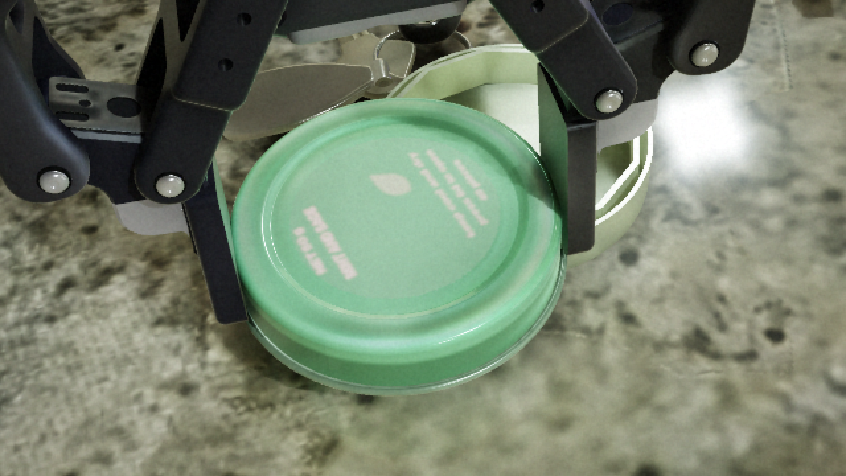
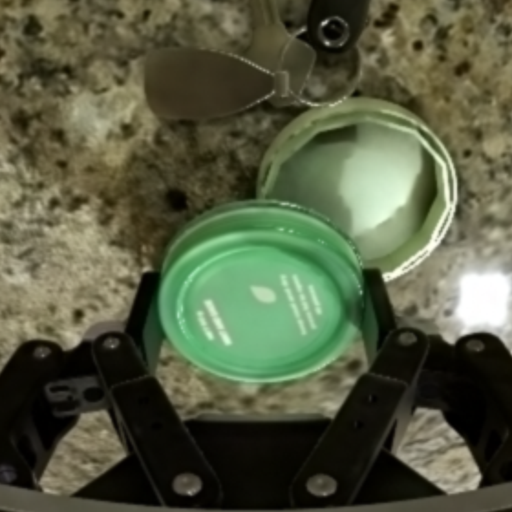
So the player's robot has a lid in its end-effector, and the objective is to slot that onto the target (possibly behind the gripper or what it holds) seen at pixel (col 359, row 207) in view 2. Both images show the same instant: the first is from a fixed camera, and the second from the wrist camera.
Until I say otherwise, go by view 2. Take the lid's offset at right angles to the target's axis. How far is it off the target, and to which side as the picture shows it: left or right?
35.5 mm to the left
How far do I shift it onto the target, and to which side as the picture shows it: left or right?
35.5 mm to the right
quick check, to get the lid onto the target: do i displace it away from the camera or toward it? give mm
toward the camera, 27.2 mm
